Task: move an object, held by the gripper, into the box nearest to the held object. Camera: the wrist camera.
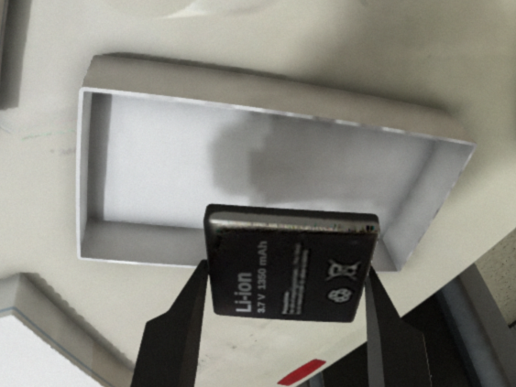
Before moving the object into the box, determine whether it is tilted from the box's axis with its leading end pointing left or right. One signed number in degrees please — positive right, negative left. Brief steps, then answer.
Leading end at (288,262)
10 mm back along its center line: (287,285)
If it were straight, that would be at (294,284)
The difference has a component of 7.0 px left
At about 3.07 px/mm, that's 7.0 / 3.07 = 2.3 mm
Its rear end leans asin(2.3 / 10) = 13° that way, so its leading end points right
Answer: 13
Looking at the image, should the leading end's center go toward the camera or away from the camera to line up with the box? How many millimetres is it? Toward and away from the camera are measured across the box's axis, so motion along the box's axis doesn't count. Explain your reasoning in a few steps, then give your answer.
Leading end at (288,262), box at (277,203)
Gap along the axis ≈ 35.7 mm
Pushed straight in, it lands at (270,194)
Its miss has a component of 11.0 px toward the camera
Scale that way ≈ 1.83 px/mm
Offset = 11.0 / 1.83 = 6.0 mm
Answer: away, 6.0 mm
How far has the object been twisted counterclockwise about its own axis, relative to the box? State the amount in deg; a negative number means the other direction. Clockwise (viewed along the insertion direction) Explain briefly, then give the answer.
Across its leading end, its midline runs from (210,256) to (365,265)
Matched to the box, that would run from (211,245) to (360,276)
So it's rolled about 13° counterclockwise
Answer: 13
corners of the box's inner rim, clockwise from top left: (81,88), (475,145), (398,271), (80,257)
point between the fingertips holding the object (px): (288,267)
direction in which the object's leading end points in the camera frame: [0.04, -0.64, 0.77]
